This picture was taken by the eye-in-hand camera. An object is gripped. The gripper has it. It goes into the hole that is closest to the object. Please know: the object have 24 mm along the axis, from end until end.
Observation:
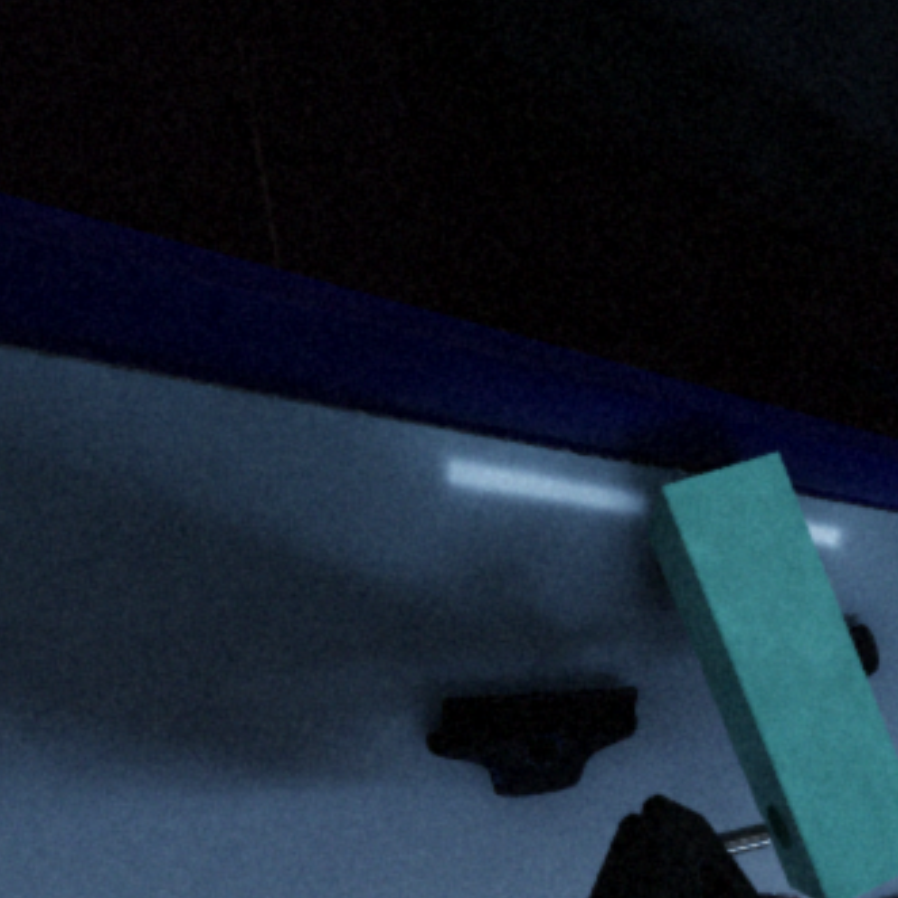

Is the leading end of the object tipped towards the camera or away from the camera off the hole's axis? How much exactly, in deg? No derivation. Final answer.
1 deg towards

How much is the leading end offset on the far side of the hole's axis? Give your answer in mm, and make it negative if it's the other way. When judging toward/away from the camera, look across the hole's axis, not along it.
2.1
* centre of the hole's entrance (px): (778, 827)
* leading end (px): (767, 834)
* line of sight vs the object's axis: 76 deg
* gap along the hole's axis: 2.1 mm
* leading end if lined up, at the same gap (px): (769, 831)
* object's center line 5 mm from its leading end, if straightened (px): (746, 844)
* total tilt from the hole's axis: 12 deg
